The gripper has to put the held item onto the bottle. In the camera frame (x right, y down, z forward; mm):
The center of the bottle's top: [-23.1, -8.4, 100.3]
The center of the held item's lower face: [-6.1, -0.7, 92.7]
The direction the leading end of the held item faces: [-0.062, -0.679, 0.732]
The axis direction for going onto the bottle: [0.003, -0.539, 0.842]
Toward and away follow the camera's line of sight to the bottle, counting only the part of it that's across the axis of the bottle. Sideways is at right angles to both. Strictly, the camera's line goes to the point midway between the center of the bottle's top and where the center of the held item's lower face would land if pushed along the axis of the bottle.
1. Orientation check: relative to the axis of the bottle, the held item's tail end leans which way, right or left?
Right
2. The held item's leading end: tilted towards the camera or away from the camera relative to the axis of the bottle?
Towards
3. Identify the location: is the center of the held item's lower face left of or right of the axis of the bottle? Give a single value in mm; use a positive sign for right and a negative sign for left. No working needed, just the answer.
17.0
